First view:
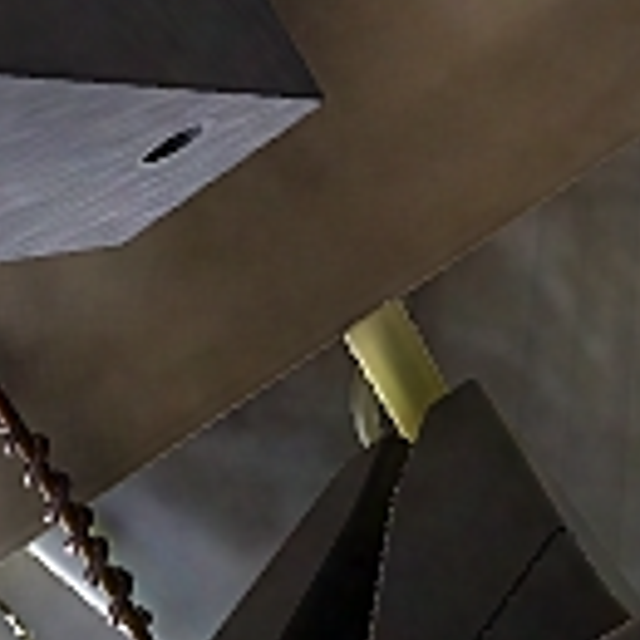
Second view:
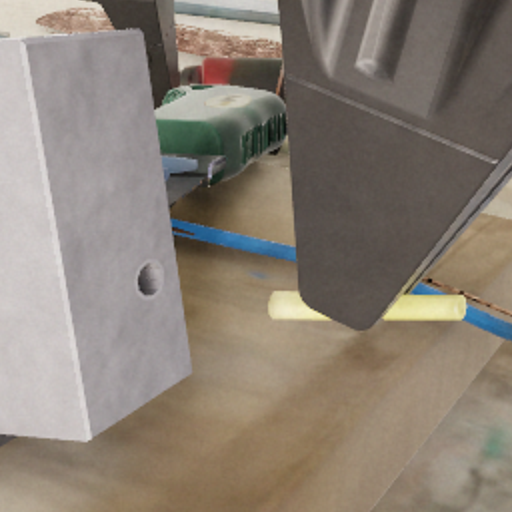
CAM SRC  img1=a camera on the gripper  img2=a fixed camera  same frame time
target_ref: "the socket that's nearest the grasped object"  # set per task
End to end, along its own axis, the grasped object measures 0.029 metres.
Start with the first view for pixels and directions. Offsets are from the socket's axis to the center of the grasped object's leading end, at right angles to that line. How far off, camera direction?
3.0 mm too far from the camera.
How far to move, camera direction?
3.0 mm toward the camera.
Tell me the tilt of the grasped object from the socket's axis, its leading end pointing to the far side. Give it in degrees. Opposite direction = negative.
1
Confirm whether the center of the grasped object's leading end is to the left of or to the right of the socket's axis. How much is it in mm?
Right, 6.2 mm
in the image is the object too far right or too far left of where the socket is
too far right
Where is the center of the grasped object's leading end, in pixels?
[370, 315]
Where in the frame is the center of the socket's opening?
[175, 143]
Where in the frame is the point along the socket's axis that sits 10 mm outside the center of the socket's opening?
[241, 268]
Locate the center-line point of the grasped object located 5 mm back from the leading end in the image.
[407, 381]
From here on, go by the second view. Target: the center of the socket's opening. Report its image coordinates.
[149, 279]
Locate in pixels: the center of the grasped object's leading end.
[275, 304]
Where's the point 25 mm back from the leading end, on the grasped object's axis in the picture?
[438, 307]
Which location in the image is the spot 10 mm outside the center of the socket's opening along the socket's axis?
[209, 281]
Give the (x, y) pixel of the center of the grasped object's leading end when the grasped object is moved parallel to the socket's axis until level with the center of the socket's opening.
[175, 301]
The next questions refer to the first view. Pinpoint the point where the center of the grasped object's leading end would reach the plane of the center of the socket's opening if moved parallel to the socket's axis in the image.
[254, 108]
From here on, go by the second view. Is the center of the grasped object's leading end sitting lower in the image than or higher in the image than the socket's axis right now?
Lower
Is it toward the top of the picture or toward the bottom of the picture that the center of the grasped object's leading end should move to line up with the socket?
Up
